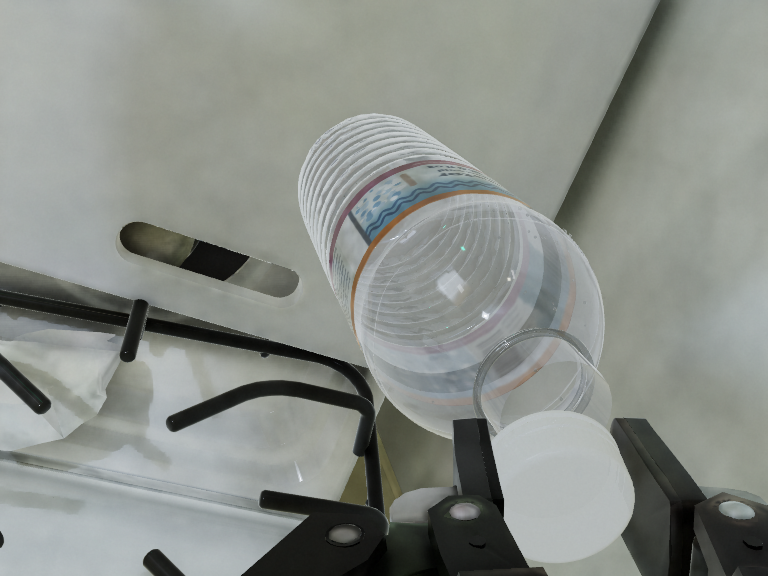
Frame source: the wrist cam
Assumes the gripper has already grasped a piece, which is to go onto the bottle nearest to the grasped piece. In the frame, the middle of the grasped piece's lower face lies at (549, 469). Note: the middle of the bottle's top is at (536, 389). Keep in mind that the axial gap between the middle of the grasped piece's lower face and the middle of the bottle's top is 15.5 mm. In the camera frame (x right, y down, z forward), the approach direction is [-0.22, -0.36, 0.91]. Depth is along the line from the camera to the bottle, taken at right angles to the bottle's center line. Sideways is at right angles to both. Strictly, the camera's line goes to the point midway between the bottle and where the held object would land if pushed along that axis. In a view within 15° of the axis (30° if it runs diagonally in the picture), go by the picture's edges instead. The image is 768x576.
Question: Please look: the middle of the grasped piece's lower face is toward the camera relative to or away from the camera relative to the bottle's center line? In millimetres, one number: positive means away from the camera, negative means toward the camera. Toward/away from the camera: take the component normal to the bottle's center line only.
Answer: +6.3
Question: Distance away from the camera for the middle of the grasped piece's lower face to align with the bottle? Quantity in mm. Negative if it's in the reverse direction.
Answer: -6.3
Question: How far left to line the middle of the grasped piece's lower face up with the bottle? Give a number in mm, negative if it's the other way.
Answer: -8.2
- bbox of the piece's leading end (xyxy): [479, 409, 619, 525]
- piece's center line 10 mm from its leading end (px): (560, 501)
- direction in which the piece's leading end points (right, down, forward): [-0.02, -0.41, 0.91]
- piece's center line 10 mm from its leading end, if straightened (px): (570, 499)
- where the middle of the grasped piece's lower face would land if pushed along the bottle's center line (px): (521, 429)
